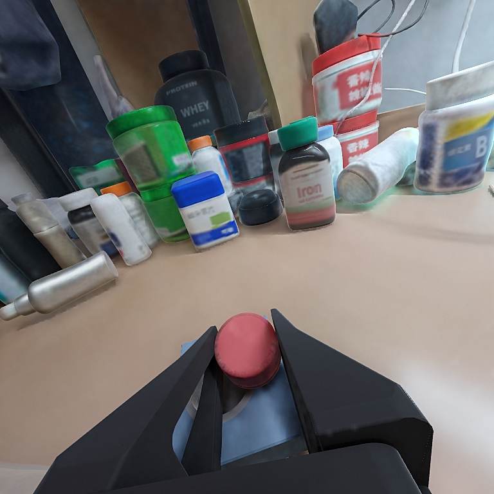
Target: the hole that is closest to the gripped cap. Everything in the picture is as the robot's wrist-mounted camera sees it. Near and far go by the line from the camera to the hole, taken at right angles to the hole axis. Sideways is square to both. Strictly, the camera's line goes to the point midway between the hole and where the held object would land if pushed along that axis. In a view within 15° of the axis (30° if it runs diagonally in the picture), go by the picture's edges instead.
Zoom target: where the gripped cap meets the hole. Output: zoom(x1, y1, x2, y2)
zoom(180, 280, 370, 470)
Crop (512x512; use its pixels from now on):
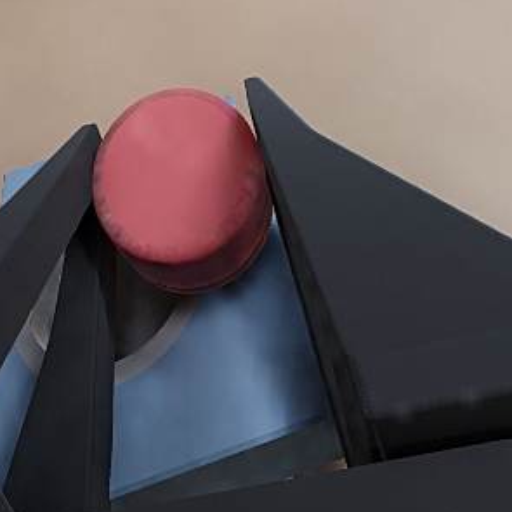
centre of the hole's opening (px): (107,266)

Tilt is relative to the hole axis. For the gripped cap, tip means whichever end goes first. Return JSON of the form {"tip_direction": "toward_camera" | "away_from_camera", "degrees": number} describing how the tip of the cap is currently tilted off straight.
{"tip_direction": "away_from_camera", "degrees": 15}

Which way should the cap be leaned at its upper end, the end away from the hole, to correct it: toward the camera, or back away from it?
Back away from it

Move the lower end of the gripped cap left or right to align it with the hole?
left

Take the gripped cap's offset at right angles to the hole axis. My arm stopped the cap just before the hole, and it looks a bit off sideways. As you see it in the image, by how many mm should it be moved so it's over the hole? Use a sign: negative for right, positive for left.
+20.2 mm
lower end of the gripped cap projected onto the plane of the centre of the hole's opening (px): (199,216)
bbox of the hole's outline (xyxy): [27, 188, 189, 367]
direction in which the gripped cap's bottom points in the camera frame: [0.21, 0.70, 0.68]
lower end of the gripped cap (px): (192,199)
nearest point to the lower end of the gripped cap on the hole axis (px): (98,250)
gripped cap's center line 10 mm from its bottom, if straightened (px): (178,168)
